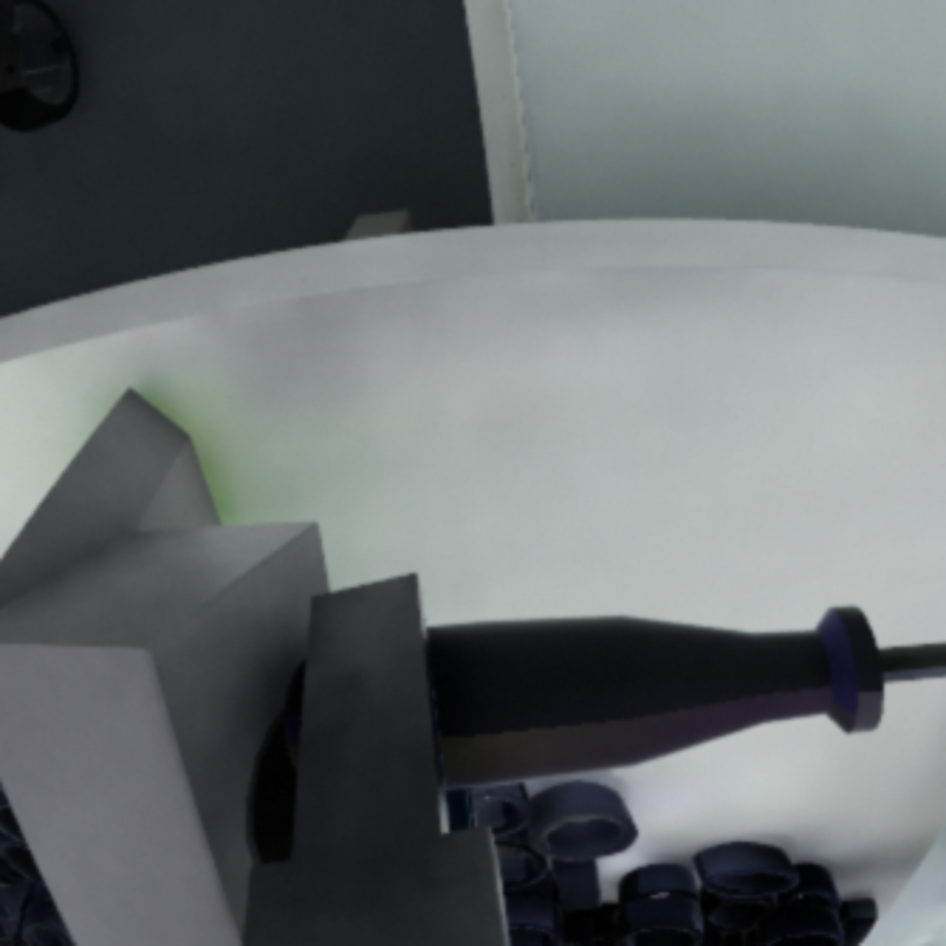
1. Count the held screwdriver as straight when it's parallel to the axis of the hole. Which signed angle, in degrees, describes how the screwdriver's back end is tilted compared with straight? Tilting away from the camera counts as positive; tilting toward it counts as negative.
+2°
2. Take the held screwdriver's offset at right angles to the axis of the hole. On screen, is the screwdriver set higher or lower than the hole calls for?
higher
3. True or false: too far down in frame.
False
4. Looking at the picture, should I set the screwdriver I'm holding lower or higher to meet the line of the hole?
lower
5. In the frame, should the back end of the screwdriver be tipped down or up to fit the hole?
down
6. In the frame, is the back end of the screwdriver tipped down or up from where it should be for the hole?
up
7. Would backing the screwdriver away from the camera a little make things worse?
No
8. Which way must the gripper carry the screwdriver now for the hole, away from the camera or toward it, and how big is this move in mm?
Away from the camera, 1.6 mm.
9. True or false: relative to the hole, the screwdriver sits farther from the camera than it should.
False
